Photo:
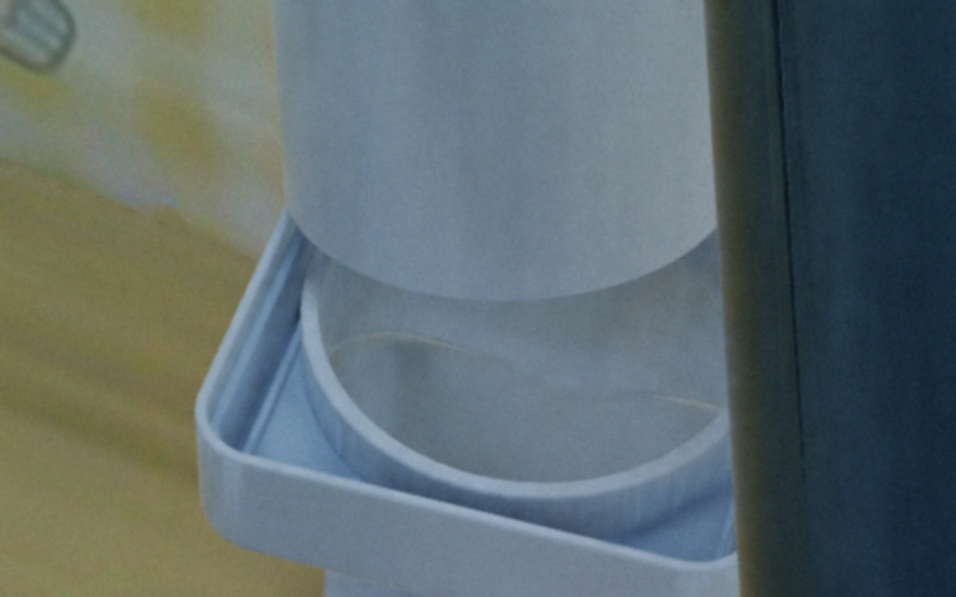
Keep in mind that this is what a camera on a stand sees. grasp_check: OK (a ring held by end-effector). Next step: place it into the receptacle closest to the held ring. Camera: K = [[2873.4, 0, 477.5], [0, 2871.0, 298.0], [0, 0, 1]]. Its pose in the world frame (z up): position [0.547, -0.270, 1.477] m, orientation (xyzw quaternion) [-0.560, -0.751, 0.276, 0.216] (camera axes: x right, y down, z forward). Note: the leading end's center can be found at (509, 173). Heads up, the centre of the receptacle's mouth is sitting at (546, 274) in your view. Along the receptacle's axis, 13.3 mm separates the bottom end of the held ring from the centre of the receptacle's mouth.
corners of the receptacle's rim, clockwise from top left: (379, 19), (871, 125), (743, 575), (186, 439)
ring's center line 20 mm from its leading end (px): (507, 78)
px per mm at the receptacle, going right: 5.4
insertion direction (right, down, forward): [-0.02, 0.66, 0.75]
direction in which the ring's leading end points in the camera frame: [0.02, 0.83, 0.56]
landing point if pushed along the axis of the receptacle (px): (507, 223)

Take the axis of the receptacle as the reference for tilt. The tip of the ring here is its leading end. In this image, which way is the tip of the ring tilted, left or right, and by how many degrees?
Right, 3 degrees

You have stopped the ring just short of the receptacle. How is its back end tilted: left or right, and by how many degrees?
Left, 3°

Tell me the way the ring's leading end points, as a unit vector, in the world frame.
[0.23, 0.11, -0.97]

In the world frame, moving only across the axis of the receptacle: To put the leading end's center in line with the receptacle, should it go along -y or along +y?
+y

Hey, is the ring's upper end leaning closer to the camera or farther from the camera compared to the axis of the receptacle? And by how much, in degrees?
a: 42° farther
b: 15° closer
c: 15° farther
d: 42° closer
c

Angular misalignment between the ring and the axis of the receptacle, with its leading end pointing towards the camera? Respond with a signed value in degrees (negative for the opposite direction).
15

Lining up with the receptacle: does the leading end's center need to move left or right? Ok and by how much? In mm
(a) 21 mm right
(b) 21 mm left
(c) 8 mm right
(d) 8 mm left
c

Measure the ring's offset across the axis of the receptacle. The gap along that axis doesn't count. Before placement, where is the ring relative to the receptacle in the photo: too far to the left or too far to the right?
It's too far to the left.

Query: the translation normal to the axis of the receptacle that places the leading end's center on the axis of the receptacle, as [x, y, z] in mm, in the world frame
[10.2, 10.4, 0.0]

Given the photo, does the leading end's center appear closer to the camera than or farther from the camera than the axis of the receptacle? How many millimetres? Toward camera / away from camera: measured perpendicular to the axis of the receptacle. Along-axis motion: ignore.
12 mm farther

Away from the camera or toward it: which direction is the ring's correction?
Toward the camera.

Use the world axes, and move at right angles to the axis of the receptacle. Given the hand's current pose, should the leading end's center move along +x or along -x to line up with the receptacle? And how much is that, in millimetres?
10 mm +x
